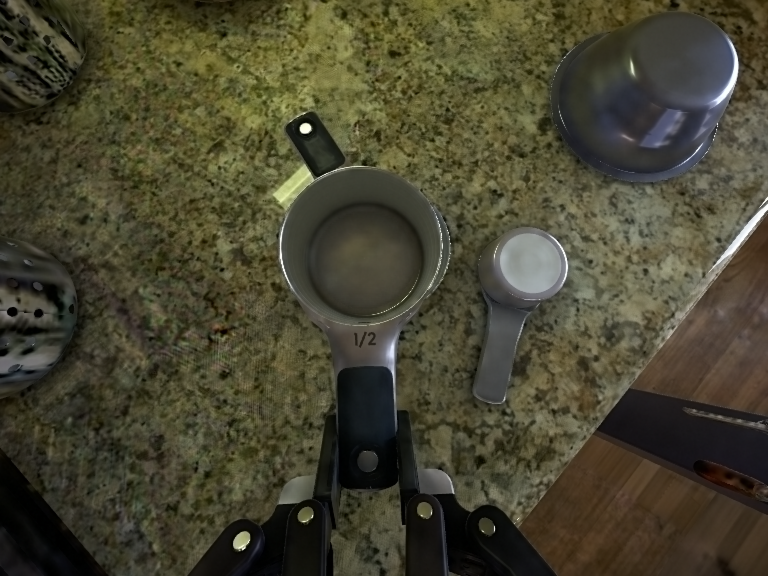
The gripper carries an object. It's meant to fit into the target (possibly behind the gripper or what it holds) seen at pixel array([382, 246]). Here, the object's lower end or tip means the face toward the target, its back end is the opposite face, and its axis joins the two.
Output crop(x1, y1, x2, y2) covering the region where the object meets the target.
crop(270, 140, 550, 420)
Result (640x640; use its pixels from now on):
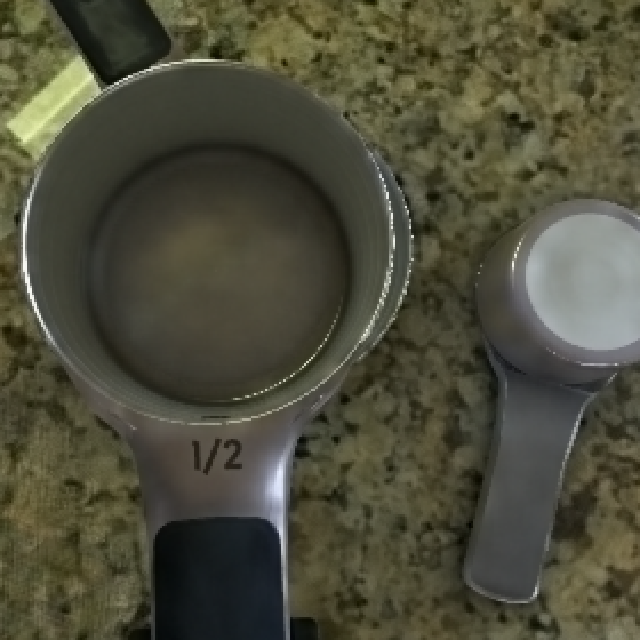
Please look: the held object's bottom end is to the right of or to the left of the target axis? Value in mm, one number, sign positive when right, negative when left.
-10
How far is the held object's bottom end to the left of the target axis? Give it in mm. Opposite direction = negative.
10
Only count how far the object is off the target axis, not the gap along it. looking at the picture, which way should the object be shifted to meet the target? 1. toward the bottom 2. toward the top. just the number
2
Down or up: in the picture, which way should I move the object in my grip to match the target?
up
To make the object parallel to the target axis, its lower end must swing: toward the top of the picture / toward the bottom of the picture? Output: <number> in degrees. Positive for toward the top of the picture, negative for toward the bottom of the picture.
-3
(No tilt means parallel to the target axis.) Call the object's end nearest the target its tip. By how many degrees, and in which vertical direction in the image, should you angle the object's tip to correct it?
3° down
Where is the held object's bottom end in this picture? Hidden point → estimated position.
(217, 272)
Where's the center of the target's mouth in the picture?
(257, 243)
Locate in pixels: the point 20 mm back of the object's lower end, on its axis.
(211, 254)
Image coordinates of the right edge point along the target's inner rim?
(408, 243)
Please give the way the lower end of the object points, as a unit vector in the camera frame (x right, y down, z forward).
[0.00, 0.10, 1.00]
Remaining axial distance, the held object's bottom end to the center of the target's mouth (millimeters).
25 mm
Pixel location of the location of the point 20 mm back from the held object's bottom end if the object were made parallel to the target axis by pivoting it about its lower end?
(212, 250)
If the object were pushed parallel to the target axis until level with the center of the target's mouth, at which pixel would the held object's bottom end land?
(222, 294)
